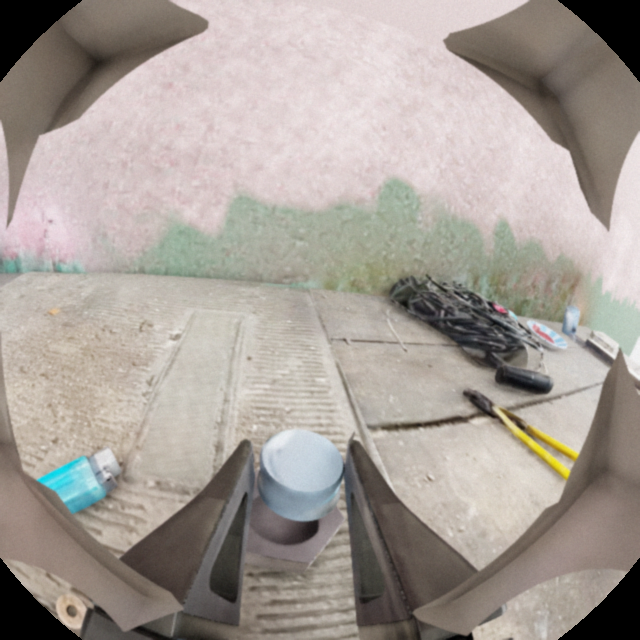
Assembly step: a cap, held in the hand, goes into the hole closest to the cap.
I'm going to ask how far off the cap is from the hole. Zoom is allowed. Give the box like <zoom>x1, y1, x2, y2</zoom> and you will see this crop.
<zoom>190, 430, 380, 620</zoom>
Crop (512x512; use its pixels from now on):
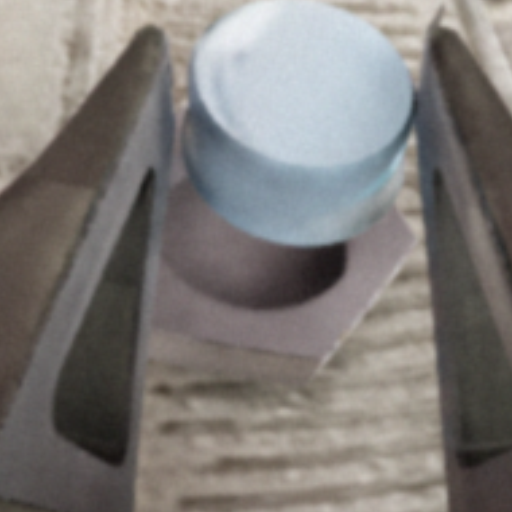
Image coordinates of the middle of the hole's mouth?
(253, 217)
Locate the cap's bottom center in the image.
(293, 150)
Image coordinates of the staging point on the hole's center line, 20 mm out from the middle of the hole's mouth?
(264, 165)
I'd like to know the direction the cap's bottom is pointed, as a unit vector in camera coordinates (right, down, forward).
[-0.19, 0.90, 0.40]
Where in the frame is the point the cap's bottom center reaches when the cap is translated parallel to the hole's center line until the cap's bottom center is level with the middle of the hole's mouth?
(279, 202)
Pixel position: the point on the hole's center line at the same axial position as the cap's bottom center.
(263, 166)
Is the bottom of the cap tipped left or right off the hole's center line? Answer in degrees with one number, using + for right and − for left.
-1
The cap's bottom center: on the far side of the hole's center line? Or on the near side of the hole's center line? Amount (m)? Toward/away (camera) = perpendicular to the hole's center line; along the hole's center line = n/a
0.004 m to the far side
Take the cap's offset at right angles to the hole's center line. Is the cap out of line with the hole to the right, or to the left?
right
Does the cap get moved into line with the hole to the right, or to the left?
left
